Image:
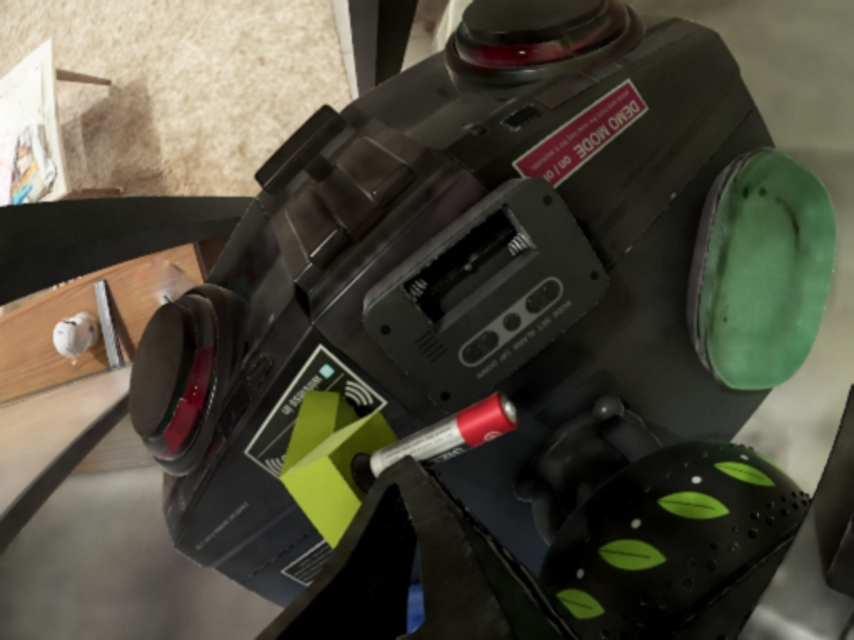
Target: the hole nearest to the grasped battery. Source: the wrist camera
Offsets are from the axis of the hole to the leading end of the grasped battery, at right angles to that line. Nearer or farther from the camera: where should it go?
nearer

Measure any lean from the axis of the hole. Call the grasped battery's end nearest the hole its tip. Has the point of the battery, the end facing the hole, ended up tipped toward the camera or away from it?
Toward the camera

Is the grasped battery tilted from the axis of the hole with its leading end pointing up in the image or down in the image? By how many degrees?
0.3° down
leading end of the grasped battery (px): (381, 467)
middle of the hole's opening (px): (367, 473)
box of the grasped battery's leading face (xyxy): [369, 451, 392, 483]
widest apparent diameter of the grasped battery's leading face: 34 px
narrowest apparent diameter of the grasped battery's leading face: 20 px
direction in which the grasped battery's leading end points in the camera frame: [-0.79, 0.50, 0.36]
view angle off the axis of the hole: 48.8°
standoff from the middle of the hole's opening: 4 mm
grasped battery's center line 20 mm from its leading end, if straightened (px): (433, 445)
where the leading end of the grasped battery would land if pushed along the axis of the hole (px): (373, 470)
